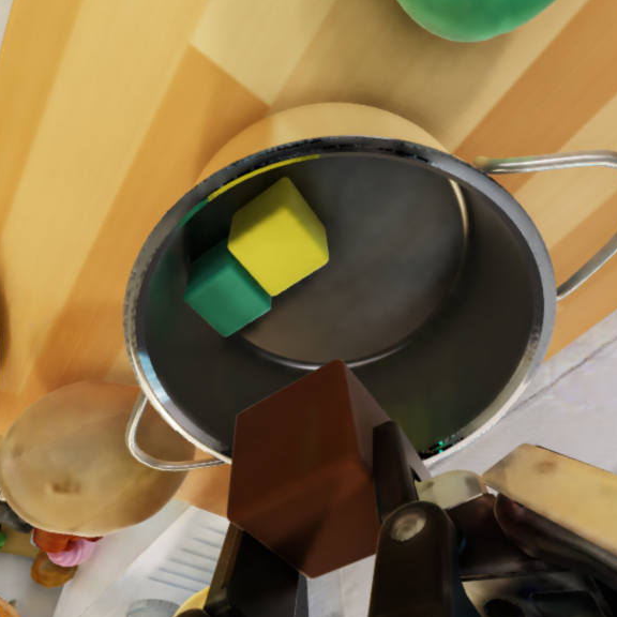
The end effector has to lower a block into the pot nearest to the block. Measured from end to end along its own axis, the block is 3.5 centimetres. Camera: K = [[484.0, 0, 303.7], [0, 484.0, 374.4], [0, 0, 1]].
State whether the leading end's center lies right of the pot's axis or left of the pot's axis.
Left
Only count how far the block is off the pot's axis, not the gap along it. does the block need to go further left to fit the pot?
no
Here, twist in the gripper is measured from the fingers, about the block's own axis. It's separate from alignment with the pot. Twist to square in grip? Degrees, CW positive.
+2°
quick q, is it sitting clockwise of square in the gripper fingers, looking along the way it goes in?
no
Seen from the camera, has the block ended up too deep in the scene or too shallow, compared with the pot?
Too deep
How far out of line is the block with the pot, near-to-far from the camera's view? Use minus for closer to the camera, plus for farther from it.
+4.9 mm
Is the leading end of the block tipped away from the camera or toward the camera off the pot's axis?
Away
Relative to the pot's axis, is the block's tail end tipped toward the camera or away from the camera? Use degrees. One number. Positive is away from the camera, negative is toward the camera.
-3
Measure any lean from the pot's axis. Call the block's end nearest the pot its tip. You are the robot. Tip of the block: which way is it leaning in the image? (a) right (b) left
b
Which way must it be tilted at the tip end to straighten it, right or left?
right
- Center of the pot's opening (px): (337,359)
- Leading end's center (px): (319,422)
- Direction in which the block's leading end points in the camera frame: [-0.04, -0.62, 0.78]
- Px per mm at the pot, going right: 3.2
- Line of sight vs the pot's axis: 40 degrees
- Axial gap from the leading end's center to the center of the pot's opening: 21.2 mm
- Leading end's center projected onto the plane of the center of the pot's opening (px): (317,373)
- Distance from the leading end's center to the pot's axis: 8.3 mm
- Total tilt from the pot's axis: 4 degrees
